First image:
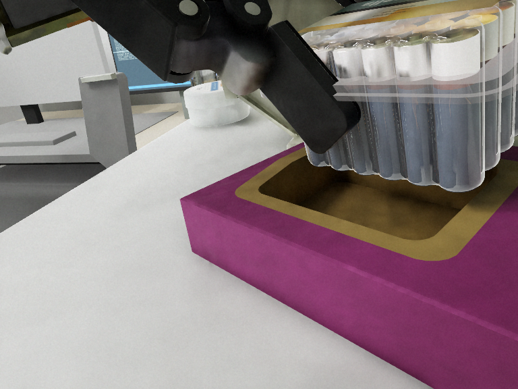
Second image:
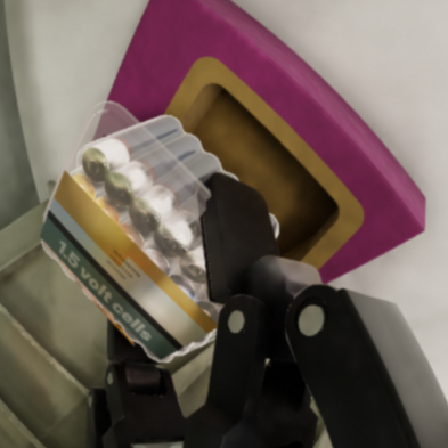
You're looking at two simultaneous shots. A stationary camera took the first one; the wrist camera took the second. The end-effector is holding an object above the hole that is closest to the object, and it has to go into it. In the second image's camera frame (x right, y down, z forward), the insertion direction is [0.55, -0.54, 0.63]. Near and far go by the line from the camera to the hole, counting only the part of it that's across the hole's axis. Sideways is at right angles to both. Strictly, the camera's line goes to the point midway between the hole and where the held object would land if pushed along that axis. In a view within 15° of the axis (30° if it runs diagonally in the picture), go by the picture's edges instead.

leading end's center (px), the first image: x=409, y=139
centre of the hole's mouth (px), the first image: x=367, y=177
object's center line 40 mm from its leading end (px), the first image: x=396, y=22
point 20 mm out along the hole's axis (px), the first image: x=366, y=123
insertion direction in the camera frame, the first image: [0.13, 0.90, 0.42]
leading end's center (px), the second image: x=189, y=214
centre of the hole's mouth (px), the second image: x=237, y=196
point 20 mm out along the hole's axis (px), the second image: x=209, y=222
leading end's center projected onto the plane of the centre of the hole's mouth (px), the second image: x=204, y=202
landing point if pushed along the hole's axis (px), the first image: x=408, y=166
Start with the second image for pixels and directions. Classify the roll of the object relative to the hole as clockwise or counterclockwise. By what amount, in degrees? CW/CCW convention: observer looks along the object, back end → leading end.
clockwise, 1°
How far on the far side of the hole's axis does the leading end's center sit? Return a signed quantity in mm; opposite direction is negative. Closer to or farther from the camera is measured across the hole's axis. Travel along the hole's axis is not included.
15.7
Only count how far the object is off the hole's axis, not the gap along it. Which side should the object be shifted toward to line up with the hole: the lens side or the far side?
the lens side
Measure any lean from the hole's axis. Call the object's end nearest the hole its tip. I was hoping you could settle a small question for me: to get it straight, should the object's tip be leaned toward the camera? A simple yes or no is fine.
Yes
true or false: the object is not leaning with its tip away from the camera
false
